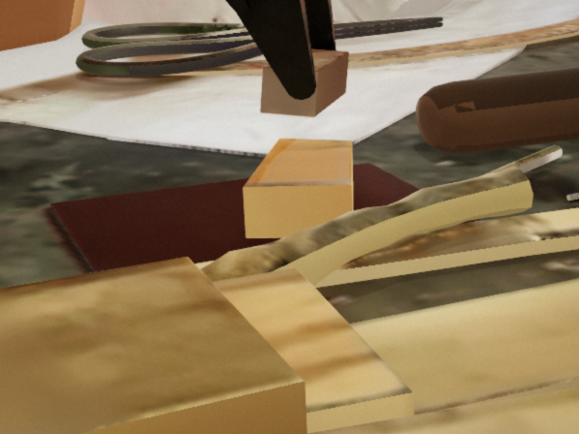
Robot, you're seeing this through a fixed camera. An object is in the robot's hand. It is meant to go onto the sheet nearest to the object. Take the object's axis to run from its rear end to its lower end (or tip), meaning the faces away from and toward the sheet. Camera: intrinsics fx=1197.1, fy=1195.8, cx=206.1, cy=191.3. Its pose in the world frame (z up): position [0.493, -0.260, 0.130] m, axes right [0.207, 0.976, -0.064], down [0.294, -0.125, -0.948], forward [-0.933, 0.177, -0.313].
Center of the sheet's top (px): (262, 218)
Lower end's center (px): (304, 103)
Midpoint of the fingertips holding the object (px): (317, 86)
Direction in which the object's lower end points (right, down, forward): [-0.05, 0.96, 0.27]

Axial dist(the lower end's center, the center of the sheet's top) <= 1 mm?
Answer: No
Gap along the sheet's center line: 37.6 mm
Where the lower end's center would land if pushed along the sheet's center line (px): (309, 218)

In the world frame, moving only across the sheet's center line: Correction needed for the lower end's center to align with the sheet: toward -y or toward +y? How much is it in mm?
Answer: 13.7 mm -y

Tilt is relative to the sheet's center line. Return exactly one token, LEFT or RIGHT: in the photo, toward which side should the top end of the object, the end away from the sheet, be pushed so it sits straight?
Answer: LEFT

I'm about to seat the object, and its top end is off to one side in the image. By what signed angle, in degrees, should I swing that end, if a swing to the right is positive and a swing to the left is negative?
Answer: -6°

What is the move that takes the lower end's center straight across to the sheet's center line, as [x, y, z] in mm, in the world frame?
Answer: [-6.2, -13.7, 0.0]

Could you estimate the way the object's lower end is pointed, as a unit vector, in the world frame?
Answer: [0.02, -0.12, -0.99]

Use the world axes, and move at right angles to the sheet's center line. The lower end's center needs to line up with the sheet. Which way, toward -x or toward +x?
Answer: -x

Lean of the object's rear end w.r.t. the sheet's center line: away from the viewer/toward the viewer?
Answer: Away
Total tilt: 7 deg
